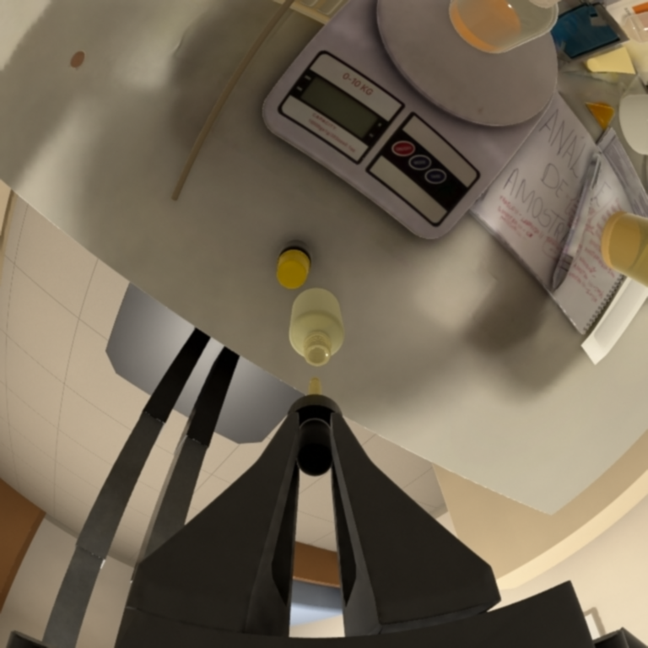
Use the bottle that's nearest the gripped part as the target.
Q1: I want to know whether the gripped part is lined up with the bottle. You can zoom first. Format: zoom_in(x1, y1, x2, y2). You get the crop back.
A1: zoom_in(270, 340, 380, 450)
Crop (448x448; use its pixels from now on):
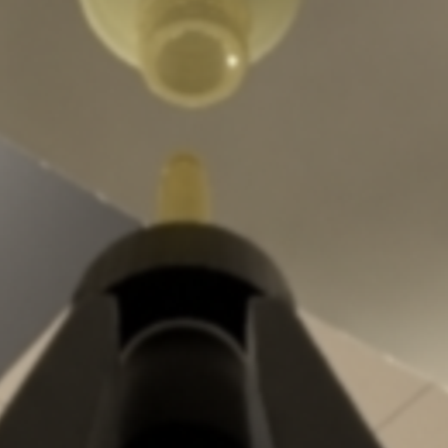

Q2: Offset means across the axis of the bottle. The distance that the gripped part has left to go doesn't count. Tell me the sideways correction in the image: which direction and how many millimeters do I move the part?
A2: Right, 1.8 mm

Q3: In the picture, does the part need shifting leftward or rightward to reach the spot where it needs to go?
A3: It needs shifting rightward.

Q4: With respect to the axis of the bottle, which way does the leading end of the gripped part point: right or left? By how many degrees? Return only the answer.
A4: 0°

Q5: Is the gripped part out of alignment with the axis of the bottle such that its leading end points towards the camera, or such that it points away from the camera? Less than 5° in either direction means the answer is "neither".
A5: Away

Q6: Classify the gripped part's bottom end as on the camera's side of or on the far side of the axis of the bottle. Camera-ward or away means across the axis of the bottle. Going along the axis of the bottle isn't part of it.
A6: Far side

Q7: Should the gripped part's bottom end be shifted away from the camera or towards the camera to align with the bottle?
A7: Towards

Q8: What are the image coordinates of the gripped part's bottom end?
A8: (184, 166)

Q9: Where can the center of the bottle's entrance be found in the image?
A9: (193, 63)

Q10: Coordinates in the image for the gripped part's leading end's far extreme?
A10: (184, 184)

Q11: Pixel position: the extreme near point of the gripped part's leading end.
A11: (183, 147)

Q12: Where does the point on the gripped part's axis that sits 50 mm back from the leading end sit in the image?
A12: (183, 287)

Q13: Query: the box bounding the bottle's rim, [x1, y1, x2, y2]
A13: [158, 32, 229, 92]

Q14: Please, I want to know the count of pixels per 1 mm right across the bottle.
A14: 6.4

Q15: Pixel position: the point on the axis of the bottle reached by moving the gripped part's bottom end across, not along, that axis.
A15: (195, 134)

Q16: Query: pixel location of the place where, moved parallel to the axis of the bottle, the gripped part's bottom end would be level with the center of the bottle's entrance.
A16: (183, 93)
